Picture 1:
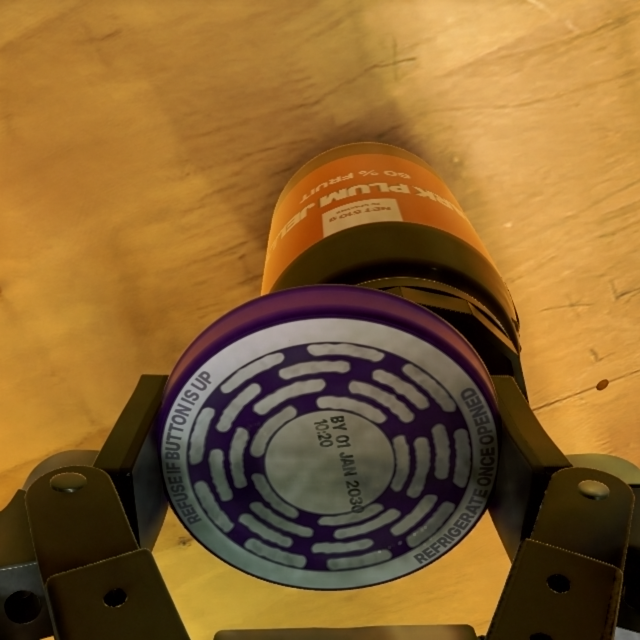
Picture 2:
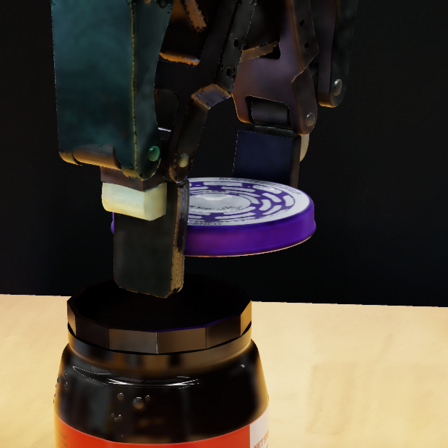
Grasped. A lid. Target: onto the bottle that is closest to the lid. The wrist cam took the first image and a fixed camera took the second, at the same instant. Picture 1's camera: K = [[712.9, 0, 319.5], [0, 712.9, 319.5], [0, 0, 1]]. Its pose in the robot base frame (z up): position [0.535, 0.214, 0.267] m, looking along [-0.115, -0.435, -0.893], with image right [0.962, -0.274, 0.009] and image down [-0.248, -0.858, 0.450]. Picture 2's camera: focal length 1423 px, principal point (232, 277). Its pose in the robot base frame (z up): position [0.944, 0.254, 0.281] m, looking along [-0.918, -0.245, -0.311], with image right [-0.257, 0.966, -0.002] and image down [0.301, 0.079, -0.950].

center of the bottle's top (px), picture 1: (400, 416)
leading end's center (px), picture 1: (329, 437)
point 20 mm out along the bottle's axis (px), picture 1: (411, 472)
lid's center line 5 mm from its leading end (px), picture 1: (329, 453)
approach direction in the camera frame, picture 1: [-0.01, -0.45, 0.89]
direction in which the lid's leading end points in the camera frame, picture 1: [0.00, -0.45, 0.89]
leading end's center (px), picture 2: (213, 227)
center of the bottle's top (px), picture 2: (160, 299)
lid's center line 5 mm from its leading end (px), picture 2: (213, 212)
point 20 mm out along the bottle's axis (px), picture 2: (159, 240)
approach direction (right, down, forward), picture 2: [0.00, 0.95, 0.31]
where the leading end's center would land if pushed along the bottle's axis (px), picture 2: (213, 290)
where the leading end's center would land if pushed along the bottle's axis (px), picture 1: (327, 380)
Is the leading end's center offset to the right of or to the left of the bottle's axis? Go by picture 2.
right
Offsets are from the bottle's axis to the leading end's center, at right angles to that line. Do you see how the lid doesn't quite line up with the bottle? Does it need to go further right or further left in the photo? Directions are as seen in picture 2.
It needs to go further left.
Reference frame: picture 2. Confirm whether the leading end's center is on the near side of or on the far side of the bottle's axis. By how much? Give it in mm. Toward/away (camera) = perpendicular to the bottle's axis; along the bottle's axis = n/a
far side, 8.9 mm
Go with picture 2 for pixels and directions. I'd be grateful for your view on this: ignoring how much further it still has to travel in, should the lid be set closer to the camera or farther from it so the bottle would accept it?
closer
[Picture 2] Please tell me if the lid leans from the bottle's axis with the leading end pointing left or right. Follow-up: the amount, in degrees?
left, 0.1 deg
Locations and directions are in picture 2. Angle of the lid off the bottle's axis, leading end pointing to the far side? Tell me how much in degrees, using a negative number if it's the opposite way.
-0.5
